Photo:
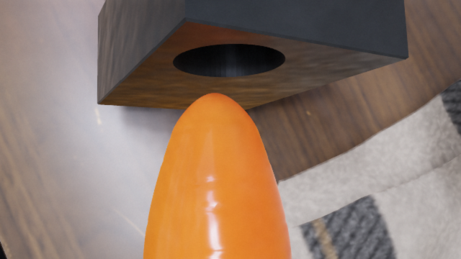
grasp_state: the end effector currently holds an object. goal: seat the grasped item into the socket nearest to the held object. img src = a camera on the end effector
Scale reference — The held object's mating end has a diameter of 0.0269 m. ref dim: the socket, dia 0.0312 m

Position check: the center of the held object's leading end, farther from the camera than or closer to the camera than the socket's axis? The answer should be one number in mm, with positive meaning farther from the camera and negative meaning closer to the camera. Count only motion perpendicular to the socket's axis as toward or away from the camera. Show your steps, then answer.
Leading end at [214, 93], socket at [229, 62]
Gap along the axis ≈ 8.4 mm
Pushed straight in, it lands at [213, 63]
Its miss has a component of 0.6 px farther from the camera
Scale that way ≈ 1.04 px/mm
Offset = 0.6 / 1.04 = 0.6 mm
Answer: 0.6
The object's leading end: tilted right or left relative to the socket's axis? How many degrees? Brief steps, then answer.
Leading end at [214, 93]
30 mm back along its center line: [216, 204]
If it were straight, that would be at [217, 204]
The difference has a component of 0.5 px left
At about 3.79 px/mm, that's 0.5 / 3.79 = 0.1 mm
Its tail end leans asin(0.1 / 30) = 0° that way
Answer: 0°
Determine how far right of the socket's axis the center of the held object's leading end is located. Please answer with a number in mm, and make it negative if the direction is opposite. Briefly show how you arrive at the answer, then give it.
Leading end at [214, 93], socket at [229, 62]
Gap along the axis ≈ 8.4 mm
Pushed straight in, it lands at [213, 63]
Its miss has a component of 15.5 px left
Scale that way ≈ 3.63 px/mm
Offset = 15.5 / 3.63 = 4.3 mm
Answer: -4.3
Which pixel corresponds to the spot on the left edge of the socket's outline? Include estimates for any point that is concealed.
[172, 64]
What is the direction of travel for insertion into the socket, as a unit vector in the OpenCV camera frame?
[-0.03, -0.99, 0.12]
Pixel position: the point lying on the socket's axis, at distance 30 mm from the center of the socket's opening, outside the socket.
[232, 172]
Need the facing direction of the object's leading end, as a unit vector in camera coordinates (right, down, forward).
[-0.02, -0.99, 0.13]
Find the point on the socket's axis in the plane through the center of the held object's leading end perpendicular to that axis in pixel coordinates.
[229, 92]
